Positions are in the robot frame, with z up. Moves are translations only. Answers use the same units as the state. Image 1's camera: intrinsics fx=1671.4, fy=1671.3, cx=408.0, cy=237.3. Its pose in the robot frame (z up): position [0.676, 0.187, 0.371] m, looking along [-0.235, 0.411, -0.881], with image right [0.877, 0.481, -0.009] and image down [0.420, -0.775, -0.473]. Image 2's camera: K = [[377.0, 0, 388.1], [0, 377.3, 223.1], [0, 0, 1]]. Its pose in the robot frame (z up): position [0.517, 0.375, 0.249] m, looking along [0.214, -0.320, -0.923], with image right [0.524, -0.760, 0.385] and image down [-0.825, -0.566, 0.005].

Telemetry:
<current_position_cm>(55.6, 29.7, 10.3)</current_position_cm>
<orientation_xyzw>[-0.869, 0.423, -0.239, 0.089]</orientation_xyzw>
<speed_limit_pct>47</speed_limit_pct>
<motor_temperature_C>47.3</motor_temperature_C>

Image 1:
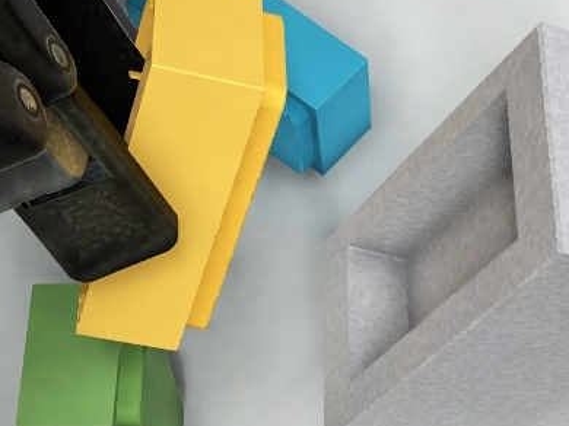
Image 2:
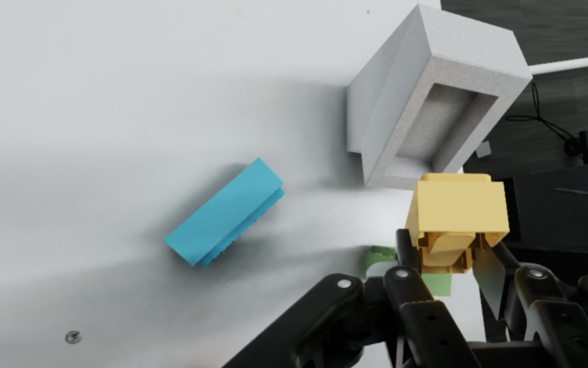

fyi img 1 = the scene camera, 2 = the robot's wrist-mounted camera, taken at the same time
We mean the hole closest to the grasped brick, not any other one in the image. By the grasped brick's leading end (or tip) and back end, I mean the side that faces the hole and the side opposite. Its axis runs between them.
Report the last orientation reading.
[-0.869, 0.423, -0.239, 0.089]

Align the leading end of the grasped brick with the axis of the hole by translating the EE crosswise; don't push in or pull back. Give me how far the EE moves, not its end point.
(0.2, -0.4, 0.0)
